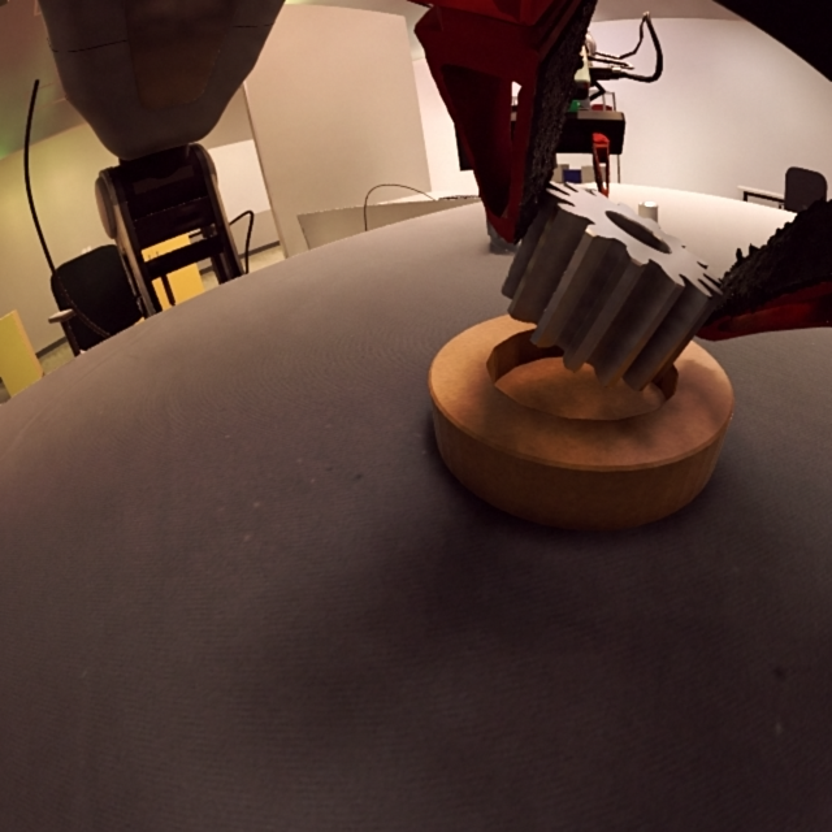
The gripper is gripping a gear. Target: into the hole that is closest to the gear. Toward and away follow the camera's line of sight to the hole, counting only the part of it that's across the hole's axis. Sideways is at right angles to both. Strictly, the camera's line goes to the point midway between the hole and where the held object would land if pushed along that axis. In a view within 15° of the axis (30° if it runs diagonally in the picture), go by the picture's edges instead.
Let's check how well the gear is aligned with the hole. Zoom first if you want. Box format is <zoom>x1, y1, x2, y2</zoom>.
<zoom>370, 200, 690, 520</zoom>
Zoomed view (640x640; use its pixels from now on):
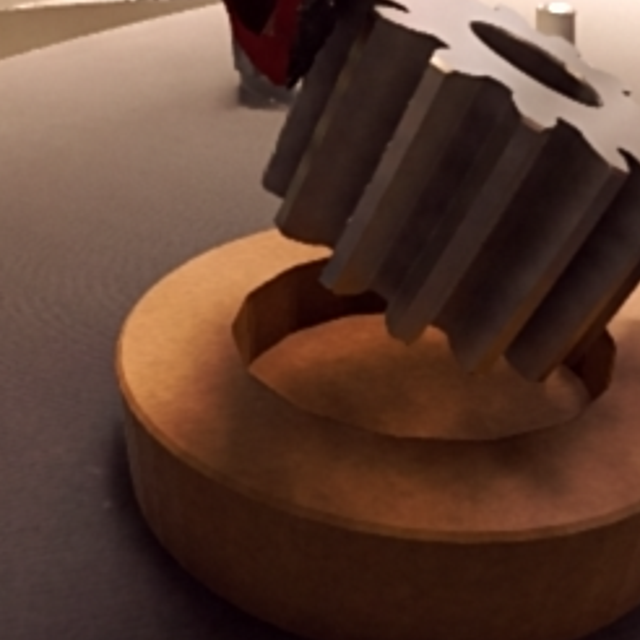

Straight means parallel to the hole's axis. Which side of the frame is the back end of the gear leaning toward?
Right

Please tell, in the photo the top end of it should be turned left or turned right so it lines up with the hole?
left

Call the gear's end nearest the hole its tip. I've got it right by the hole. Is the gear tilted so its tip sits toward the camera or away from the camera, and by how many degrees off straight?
Tip away from the camera, 7.3°

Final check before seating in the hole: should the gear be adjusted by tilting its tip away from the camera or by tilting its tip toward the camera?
It should be adjusted by tilting its tip 7.3° toward the camera.

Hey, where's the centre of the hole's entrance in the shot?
(426, 324)

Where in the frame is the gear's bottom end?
(431, 246)

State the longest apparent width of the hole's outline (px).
384

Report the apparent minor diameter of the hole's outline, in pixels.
188

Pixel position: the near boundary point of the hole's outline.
(416, 438)

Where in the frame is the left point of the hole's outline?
(236, 310)

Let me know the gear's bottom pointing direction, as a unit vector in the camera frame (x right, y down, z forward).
[-0.23, 0.63, 0.75]

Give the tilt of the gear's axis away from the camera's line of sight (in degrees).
63.5

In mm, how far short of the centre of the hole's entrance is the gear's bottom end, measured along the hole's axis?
10.6 mm

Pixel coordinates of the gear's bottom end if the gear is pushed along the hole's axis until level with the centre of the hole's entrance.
(426, 327)

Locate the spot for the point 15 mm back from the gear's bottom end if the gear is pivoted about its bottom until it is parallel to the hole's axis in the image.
(434, 119)
